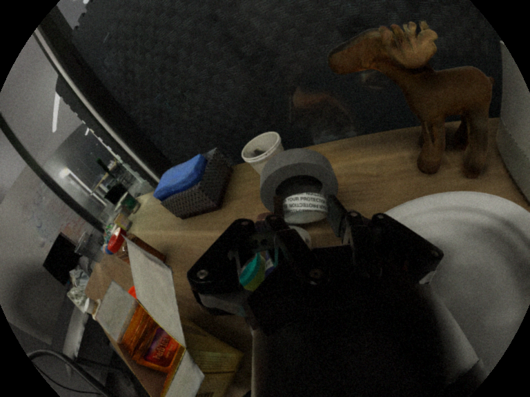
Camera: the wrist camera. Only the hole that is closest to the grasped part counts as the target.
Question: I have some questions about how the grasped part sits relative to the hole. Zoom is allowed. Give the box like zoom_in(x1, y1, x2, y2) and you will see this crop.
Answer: zoom_in(240, 140, 350, 250)
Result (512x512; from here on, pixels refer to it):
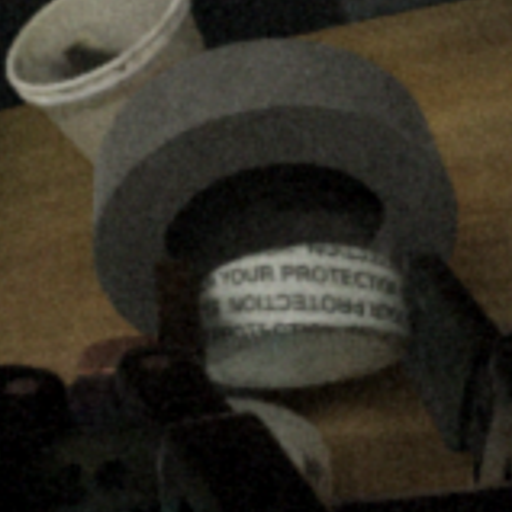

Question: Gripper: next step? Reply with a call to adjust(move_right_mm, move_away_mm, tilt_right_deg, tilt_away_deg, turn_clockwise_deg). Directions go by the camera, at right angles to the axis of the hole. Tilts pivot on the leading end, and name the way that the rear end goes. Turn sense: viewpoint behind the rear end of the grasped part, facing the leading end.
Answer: adjust(-2.3, 0.1, 3, -21, 0)
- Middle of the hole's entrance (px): (278, 253)
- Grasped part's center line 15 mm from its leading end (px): (304, 359)
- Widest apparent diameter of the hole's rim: 233 px
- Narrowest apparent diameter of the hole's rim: 162 px
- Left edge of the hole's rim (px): (164, 272)
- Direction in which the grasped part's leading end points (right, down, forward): [-0.04, -0.92, 0.39]
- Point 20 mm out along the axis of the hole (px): (291, 331)
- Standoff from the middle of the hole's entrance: 8.8 mm
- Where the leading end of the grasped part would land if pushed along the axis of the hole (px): (290, 250)
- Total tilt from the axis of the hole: 21.0°
